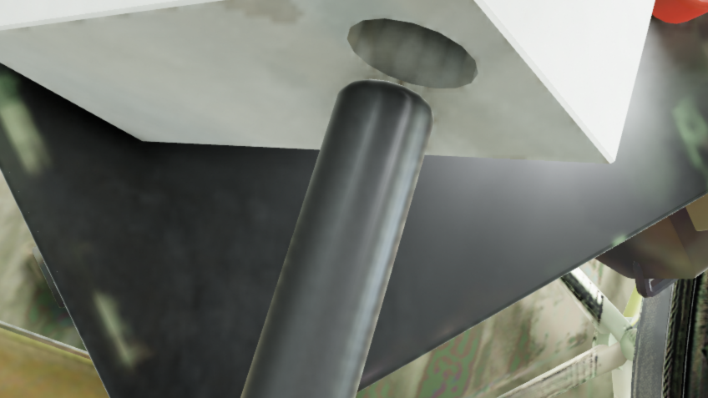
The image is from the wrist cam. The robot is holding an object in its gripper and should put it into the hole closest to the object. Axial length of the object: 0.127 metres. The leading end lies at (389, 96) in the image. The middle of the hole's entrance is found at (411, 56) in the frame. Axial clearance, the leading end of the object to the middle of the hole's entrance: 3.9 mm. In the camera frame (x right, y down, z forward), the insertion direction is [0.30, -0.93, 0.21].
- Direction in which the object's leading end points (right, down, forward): [0.28, -0.93, 0.24]
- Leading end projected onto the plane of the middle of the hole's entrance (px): (399, 64)
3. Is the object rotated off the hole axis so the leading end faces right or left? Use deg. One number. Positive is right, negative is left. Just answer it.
-1
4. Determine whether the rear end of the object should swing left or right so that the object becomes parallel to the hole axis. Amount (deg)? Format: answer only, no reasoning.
Left, 1 degree
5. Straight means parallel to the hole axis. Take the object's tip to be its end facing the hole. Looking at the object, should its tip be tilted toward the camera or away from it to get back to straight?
toward
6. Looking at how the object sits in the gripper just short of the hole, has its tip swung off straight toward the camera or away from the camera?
Its tip has swung 2° away from the camera.
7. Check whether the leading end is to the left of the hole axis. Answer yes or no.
Yes
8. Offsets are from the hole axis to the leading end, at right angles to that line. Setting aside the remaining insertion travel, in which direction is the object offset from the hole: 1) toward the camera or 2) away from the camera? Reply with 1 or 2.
2
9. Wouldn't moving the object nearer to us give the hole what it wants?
Yes
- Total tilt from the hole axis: 2 degrees
